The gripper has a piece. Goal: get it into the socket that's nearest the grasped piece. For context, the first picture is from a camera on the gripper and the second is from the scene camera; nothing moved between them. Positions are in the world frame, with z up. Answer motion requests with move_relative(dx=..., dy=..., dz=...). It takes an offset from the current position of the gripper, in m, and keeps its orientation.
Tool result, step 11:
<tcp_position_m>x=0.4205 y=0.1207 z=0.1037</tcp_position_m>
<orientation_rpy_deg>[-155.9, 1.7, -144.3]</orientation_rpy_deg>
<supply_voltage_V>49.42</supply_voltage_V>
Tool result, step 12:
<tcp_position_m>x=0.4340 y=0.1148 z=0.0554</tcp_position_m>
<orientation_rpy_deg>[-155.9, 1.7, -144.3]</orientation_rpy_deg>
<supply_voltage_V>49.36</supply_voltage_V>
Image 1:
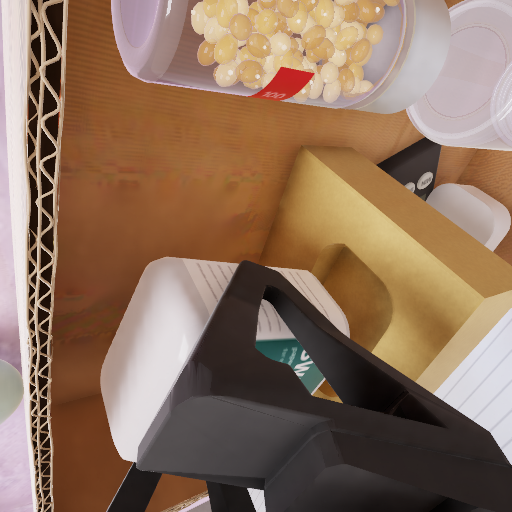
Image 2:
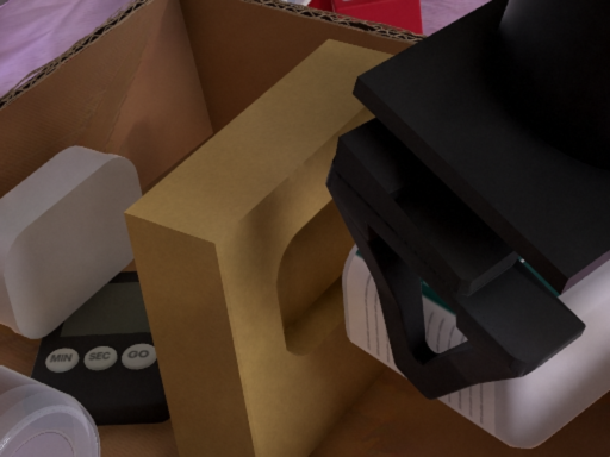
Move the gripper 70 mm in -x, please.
move_relative(dx=-0.0700, dy=0.0000, dz=0.0000)
